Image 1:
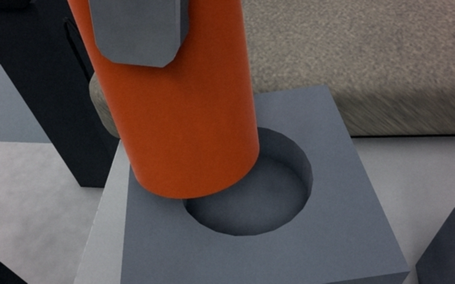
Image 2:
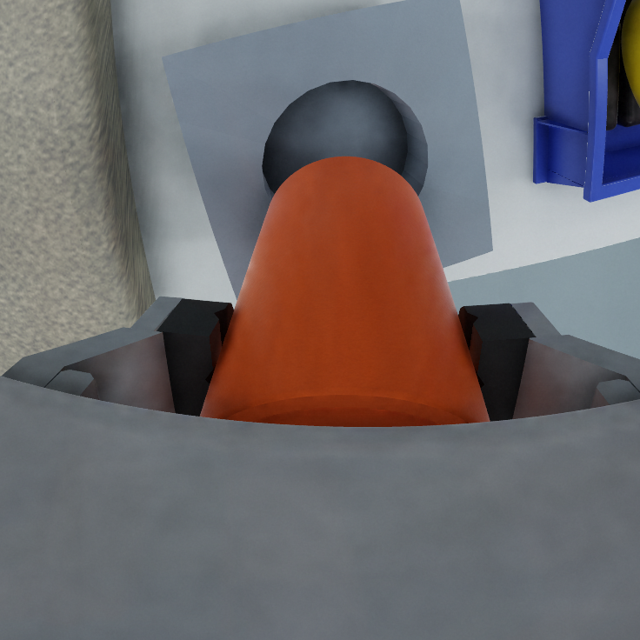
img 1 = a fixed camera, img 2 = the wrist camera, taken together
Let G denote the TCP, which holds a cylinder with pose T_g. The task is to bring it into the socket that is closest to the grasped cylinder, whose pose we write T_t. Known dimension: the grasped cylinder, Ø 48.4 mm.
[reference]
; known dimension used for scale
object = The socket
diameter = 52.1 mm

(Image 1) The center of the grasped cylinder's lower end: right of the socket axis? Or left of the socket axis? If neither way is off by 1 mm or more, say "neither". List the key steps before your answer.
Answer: Leading end at (196, 154), socket at (244, 174)
Gap along the axis ≈ 8.3 mm
Pushed straight in, it lands at (199, 168)
Its miss has a component of 42.7 px left
Scale that way ≈ 2.53 px/mm
Offset = 42.7 / 2.53 = 16.9 mm
=> Left
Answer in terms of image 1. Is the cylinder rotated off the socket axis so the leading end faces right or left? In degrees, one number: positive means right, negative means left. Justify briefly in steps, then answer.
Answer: Leading end at (196, 154)
30 mm back along its center line: (179, 85)
If it were straight, that would be at (183, 96)
The difference has a component of 3.1 px left
At about 3.02 px/mm, that's 3.1 / 3.02 = 1.0 mm
Its rear end leans asin(1.0 / 30) = 2° that way, so its leading end points right
=> 2
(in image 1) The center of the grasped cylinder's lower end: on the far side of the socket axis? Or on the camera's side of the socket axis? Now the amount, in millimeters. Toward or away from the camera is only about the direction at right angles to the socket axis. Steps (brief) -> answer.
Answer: Image 1: leading end at (196, 154), socket at (244, 174)
Image 2: leading end at (345, 231), socket at (348, 166)
Let g be the gap along the axis, d the offset away from image 1's camera, and s the offset to the right in image 1
s ≈ -16.9 mm
In image 1 it looks 9.1 mm out along the axis: 0.6 g + 0.8 d + 0.08 s = 9.1
In image 2 it looks -13.1 mm across the axis (right is positive): -0.91 d + 0.41 s = -13.1
Solving: g = 8.4 mm, d = 6.8 mm
=> Far side, 6.8 mm
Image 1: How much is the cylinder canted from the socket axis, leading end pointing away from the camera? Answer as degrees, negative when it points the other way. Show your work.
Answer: Leading end at (196, 154)
30 mm back along its center line: (179, 85)
If it were straight, that would be at (183, 96)
The difference has a component of 13.0 px away from the camera
At about 1.94 px/mm, that's 13.0 / 1.94 = 6.7 mm
Its rear end leans asin(6.7 / 30) = 13° that way, so its leading end points towards the camera
=> -13
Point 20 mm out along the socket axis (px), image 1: (241, 140)
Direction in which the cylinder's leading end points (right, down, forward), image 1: [0.15, 0.80, 0.58]
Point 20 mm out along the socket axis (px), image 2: (364, 185)
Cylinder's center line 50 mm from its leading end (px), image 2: (345, 341)
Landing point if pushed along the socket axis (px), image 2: (340, 221)
